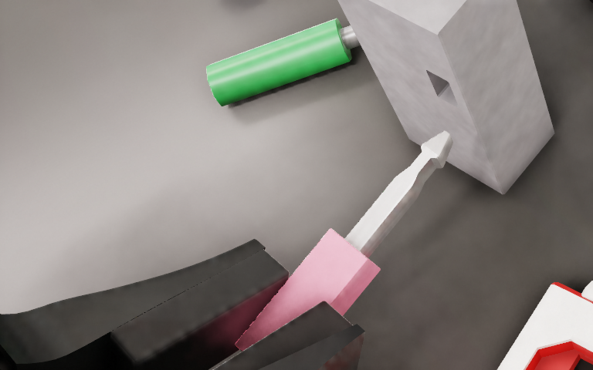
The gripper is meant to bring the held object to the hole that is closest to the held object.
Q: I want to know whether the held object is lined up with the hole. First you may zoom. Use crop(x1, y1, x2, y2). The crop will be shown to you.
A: crop(280, 0, 570, 290)
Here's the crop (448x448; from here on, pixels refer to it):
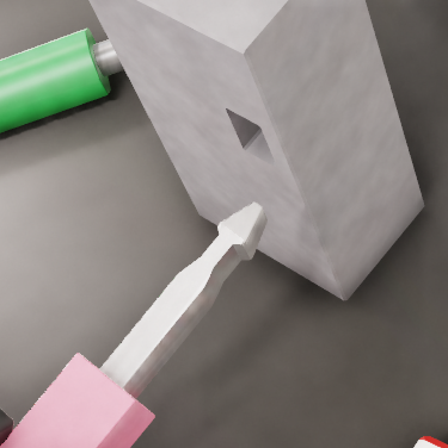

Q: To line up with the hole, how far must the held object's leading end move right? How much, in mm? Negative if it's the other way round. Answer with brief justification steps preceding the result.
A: Leading end at (261, 210), hole at (251, 138)
Gap along the axis ≈ 9.4 mm
Pushed straight in, it lands at (298, 165)
Its miss has a component of 53.7 px right
Scale that way ≈ 6.33 px/mm
Offset = 53.7 / 6.33 = 8.5 mm
Final answer: -8.5

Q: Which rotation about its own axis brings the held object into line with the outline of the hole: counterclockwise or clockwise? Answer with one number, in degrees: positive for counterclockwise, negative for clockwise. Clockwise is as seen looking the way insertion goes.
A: 15

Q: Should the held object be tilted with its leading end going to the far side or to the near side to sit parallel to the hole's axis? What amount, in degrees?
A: 9° to the far side

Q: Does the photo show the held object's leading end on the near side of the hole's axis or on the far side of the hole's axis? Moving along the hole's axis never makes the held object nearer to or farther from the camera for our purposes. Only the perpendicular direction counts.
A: Near side

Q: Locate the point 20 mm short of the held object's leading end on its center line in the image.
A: (180, 308)

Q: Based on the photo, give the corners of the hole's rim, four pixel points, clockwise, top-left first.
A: (224, 107), (260, 126), (277, 168), (243, 149)

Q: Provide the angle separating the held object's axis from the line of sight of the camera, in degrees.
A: 82

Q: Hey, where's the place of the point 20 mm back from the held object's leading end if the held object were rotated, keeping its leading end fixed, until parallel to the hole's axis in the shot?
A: (180, 305)
